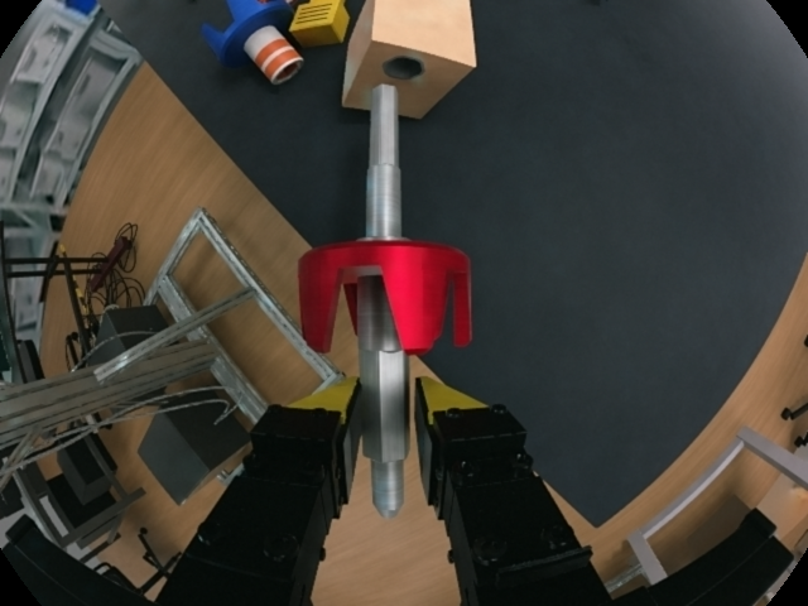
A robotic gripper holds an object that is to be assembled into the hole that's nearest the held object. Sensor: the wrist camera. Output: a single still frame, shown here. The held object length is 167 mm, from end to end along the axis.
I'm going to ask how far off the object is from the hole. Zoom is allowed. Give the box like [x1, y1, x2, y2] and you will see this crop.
[300, 10, 460, 170]
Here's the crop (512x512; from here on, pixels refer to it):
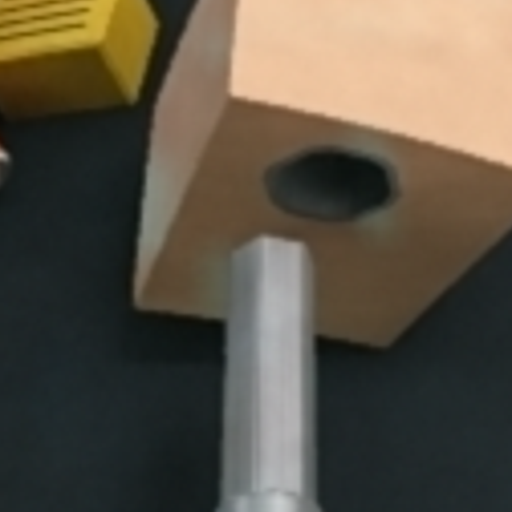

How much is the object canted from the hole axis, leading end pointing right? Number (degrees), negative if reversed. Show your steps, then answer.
Leading end at (272, 257)
30 mm back along its center line: (269, 453)
If it were straight, that would be at (262, 464)
The difference has a component of 6.6 px right
At about 8.61 px/mm, that's 6.6 / 8.61 = 0.8 mm
Its rear end leans asin(0.8 / 30) = 2° that way, so its leading end points left
Answer: -2

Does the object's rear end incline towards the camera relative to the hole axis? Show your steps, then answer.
If it were straight, the object would be seen about 57° from end-on
It's seen about 51° from end-on
Its rear end leans 57 - 51 = 6° towards the camera, so its leading end points away from the camera
Answer: Yes
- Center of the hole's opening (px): (332, 185)
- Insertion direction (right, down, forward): [0.02, -1.00, -0.08]
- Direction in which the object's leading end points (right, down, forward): [-0.01, -1.00, 0.02]
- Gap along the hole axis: 11.9 mm
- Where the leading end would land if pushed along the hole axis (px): (275, 186)
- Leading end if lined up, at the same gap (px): (330, 256)
